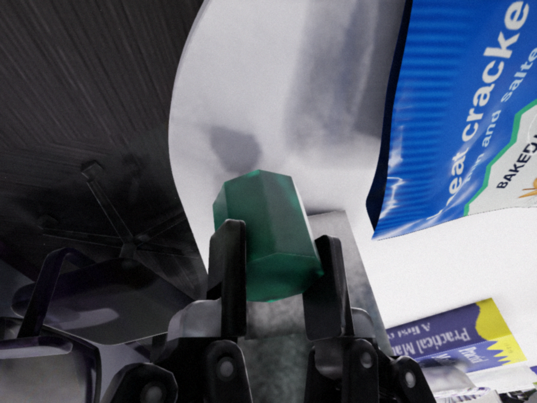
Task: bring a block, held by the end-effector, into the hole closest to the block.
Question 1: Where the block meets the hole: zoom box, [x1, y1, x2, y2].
[160, 130, 400, 370]
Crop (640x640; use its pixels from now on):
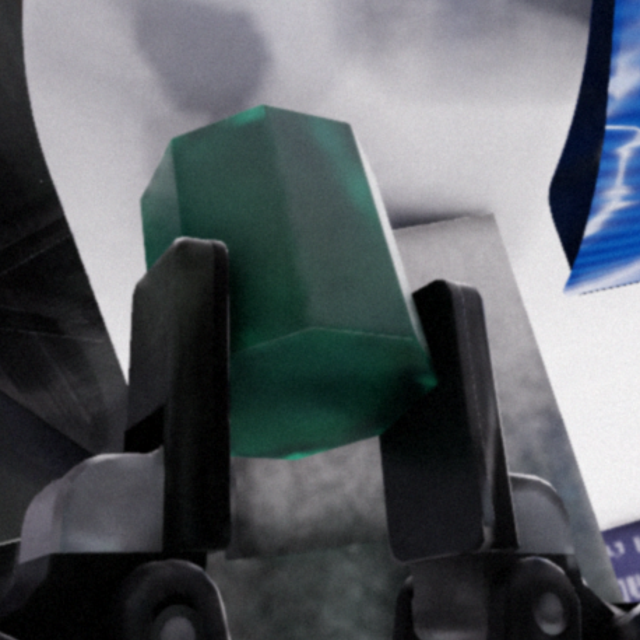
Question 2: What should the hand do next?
Swing the block's back end 12 degrees right, pivoting on its leading end. Roll it 3 degrees clockwise, as seen from its back end. Move the block 4.6 mm left and 2.3 mm towards the camera. Then slide it straight in.
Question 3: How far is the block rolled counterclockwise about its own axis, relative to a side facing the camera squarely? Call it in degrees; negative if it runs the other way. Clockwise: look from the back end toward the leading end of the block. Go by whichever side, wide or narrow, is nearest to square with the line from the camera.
-21
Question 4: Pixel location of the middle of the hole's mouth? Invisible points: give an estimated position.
(315, 435)
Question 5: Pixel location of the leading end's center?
(316, 337)
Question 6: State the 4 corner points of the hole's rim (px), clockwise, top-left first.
(209, 355), (393, 323), (439, 529), (224, 565)
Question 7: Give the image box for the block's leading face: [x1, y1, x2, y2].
[249, 226, 396, 465]
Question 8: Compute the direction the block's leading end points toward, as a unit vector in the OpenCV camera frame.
[0.33, 0.55, 0.77]
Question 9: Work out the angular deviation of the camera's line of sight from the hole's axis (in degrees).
23 degrees
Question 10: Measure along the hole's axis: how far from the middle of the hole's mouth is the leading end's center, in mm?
35.1 mm
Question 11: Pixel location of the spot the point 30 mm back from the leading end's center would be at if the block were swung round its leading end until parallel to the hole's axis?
(293, 238)
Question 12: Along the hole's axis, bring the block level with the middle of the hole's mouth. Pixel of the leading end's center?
(334, 419)
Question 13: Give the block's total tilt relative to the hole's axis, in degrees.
12 degrees
